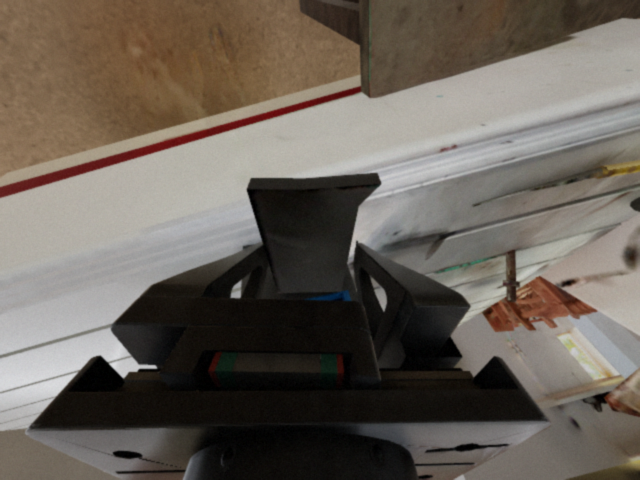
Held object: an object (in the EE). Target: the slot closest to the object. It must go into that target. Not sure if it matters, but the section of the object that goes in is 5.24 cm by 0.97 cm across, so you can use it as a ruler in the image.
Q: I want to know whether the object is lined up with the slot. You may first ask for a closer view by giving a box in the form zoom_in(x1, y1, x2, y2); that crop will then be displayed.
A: zoom_in(190, 160, 400, 370)
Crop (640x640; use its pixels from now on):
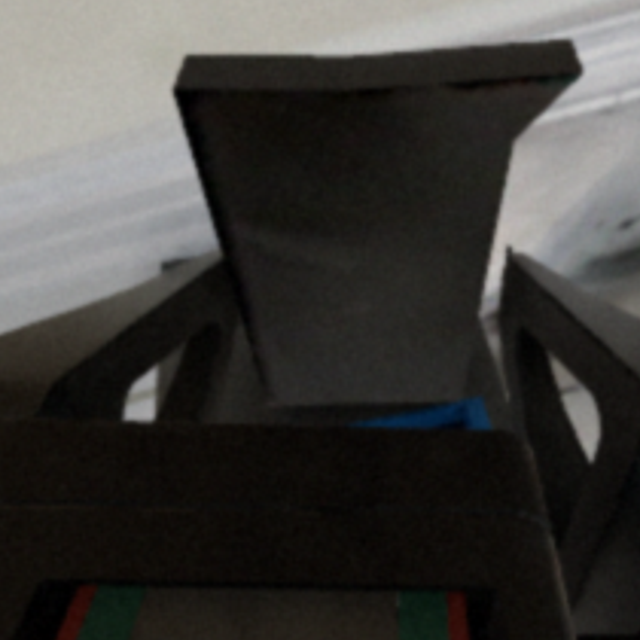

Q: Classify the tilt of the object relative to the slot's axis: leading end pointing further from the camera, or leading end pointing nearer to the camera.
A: nearer

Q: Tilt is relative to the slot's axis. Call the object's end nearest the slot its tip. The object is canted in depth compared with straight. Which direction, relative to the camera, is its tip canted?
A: Toward the camera

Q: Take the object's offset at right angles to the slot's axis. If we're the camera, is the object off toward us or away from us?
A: away from us

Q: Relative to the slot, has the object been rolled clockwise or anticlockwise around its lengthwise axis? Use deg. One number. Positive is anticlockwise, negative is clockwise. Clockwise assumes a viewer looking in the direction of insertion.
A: -11

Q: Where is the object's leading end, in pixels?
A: [365, 387]

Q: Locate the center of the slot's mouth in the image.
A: [369, 451]

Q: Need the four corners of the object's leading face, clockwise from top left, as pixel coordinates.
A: [272, 374], [458, 369], [461, 401], [267, 406]

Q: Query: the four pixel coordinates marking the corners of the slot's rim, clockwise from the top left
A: [259, 447], [466, 403], [481, 456], [263, 504]

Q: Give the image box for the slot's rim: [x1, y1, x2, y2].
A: [259, 403, 481, 504]

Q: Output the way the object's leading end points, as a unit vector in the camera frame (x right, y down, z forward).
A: [0.03, 0.67, 0.74]

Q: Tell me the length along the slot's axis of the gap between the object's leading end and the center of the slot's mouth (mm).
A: 7.8 mm

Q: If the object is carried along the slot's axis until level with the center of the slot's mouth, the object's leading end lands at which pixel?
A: [367, 399]

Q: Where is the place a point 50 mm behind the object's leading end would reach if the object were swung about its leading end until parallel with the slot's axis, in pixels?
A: [348, 284]

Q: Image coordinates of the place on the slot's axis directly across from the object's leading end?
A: [367, 441]
